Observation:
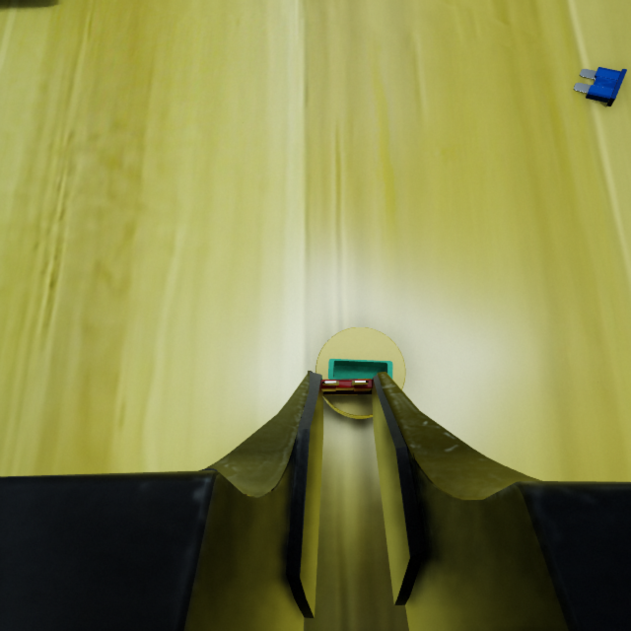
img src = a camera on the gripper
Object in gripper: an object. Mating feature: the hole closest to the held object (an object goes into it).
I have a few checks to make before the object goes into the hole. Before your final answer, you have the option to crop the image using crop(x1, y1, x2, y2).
crop(250, 310, 420, 480)
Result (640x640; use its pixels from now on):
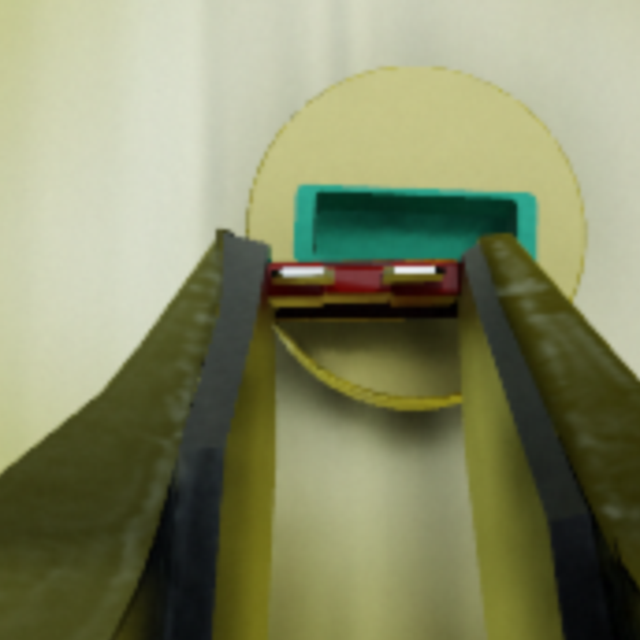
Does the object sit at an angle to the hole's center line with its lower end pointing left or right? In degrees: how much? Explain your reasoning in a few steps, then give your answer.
Lower end at x=355, y=291
10 mm back along its center line: x=357, y=281
If it were straight, that would be at x=355, y=278
The difference has a component of 1.4 px right
At about 11.32 px/mm, that's 1.4 / 11.32 = 0.1 mm
Its back end leans asin(0.1 / 10) = 1° that way, so its lower end points left
So: 1° left
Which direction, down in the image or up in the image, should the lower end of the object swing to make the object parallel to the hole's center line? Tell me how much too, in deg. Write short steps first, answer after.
Lower end at x=355, y=291
10 mm back along its center line: x=357, y=281
If it were straight, that would be at x=355, y=278
The difference has a component of 3.2 px down in the image
At about 11.28 px/mm, that's 3.2 / 11.28 = 0.3 mm
Its back end leans asin(0.3 / 10) = 2° that way, so its lower end points up in the image
So: 2° down
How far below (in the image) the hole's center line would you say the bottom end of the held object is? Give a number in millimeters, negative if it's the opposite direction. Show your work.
Lower end at x=355, y=291, hole at x=415, y=227
Gap along the axis ≈ 11.7 mm
Pushed straight in, it lands at x=355, y=305
Its miss has a component of 77.1 px down in the image
Scale that way ≈ 9.81 px/mm
Offset = 77.1 / 9.81 = 7.9 mm
So: 7.9
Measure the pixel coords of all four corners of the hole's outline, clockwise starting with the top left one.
x=315, y=190, x=517, y=198, x=517, y=265, x=312, y=256
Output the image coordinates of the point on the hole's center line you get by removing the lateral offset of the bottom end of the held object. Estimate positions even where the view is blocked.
x=419, y=208
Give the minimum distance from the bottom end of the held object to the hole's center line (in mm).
10.0
